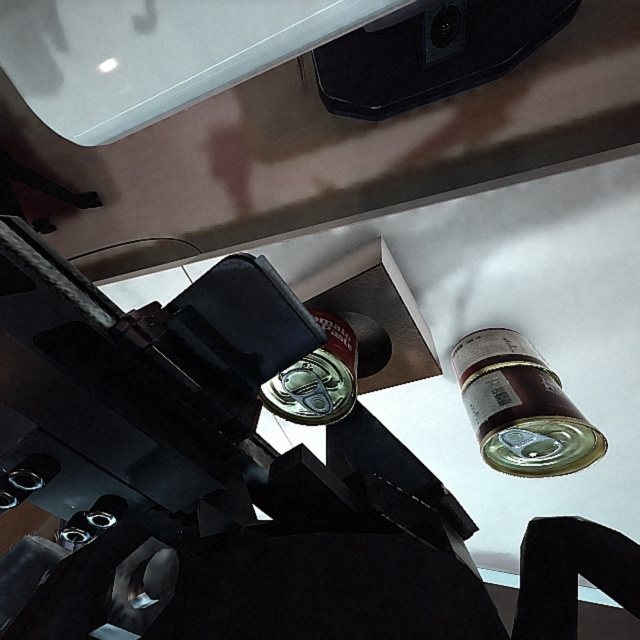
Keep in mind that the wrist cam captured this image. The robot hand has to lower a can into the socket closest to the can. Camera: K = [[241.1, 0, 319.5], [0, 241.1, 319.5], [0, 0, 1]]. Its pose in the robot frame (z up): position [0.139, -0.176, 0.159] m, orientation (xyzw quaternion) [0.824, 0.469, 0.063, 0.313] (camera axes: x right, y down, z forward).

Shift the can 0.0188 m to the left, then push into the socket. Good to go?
Not yet. That move goes the wrong way. Swing the can's rear end 6 degrees further from the camera, pivoting on its leading end. Move the can 0.0188 m to the right. Then slide it straight in.
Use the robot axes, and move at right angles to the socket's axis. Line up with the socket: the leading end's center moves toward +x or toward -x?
+x
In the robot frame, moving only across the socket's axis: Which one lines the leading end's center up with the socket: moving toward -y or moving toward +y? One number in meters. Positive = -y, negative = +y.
-0.0129
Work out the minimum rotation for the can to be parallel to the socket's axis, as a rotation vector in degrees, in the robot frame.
[5, 5, 0]
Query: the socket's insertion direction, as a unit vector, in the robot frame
[0.00, 0.00, -1.00]
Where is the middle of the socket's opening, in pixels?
(345, 348)
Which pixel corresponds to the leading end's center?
(315, 344)
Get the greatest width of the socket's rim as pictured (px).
91
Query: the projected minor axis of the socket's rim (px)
67
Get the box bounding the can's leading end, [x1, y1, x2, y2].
[275, 306, 357, 376]
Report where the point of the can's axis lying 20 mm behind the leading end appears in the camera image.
(309, 364)
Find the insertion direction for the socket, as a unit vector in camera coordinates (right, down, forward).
[0.19, -0.57, 0.80]
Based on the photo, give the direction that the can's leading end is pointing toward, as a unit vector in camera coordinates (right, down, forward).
[0.17, -0.48, 0.86]
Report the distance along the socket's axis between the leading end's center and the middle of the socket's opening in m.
0.0039 m
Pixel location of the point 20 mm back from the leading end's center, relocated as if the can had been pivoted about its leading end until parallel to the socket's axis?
(308, 367)
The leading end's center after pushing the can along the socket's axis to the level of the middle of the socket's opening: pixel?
(317, 340)
